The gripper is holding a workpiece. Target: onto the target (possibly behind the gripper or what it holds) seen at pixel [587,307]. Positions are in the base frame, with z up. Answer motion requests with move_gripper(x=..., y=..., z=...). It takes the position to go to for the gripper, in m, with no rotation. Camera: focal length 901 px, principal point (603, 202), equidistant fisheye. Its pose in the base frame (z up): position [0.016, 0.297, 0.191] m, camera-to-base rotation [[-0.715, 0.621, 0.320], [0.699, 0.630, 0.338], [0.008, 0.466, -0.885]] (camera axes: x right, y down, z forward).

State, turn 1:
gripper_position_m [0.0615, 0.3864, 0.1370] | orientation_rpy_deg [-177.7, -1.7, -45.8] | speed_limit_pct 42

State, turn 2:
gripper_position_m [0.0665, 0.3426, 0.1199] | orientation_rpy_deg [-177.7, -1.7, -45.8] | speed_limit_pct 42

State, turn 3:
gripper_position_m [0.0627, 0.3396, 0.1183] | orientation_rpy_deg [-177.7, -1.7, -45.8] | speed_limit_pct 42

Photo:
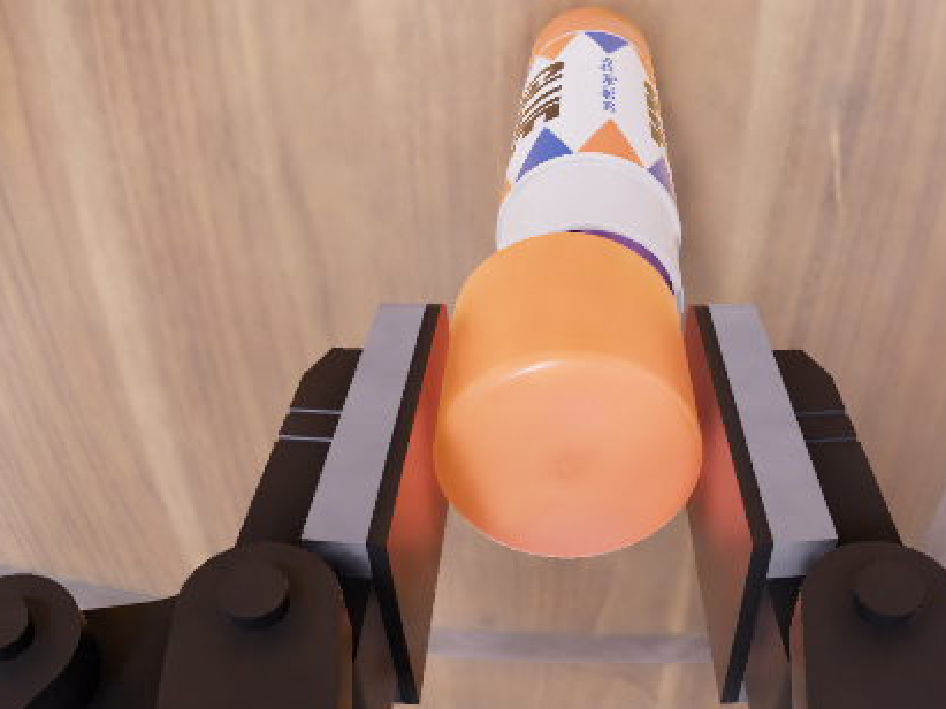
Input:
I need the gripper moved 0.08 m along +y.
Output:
move_gripper(x=0.0627, y=0.4196, z=0.1183)
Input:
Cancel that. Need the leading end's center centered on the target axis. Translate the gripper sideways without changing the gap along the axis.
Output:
move_gripper(x=0.0625, y=0.3429, z=0.1183)
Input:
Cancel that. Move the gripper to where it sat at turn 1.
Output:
move_gripper(x=0.0615, y=0.3864, z=0.1370)
